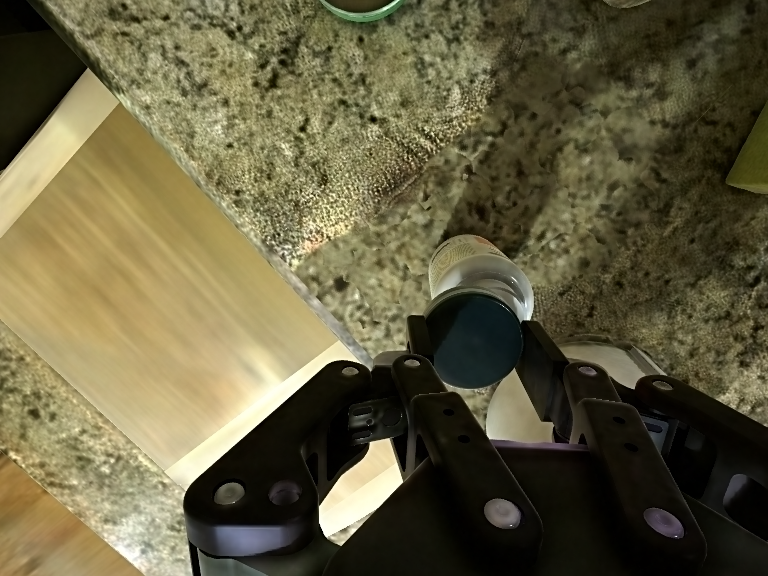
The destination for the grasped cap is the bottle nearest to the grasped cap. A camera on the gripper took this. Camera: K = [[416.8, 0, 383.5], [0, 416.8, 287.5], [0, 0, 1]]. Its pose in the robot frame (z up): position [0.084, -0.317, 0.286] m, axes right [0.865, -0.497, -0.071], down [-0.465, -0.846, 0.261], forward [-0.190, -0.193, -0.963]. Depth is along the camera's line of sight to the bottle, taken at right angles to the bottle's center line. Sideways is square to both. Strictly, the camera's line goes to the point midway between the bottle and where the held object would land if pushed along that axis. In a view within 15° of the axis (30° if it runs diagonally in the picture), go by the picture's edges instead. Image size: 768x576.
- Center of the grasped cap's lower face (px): (466, 331)
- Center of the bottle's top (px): (491, 320)
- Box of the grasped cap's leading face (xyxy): [418, 284, 516, 375]
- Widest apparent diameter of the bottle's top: 71 px
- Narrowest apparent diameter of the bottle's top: 65 px
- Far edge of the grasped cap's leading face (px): (484, 372)
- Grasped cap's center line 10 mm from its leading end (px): (470, 341)
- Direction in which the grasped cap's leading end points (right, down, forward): [0.05, -0.27, 0.96]
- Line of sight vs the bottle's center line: 22°
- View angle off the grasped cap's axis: 23°
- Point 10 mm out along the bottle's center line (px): (495, 327)
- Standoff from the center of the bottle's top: 18 mm

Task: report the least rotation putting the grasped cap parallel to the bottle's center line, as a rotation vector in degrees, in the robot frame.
[-1, -1, 0]

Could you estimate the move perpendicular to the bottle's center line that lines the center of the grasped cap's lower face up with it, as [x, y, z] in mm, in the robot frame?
[11.0, -7.7, 0.0]

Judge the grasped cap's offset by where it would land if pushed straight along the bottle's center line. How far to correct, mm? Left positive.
-12 mm

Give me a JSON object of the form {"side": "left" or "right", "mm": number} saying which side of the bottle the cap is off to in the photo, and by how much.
{"side": "left", "mm": 12}

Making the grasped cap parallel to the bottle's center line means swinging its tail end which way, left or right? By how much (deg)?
Left, 1°

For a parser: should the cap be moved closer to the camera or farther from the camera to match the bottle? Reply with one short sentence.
It should be moved farther from the camera.

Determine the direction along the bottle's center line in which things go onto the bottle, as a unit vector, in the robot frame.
[0.00, 0.00, -1.00]

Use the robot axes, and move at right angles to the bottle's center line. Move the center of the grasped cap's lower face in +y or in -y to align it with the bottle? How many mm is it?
-y, 8 mm

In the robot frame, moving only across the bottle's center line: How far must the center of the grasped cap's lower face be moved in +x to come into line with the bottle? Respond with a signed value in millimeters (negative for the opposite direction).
11
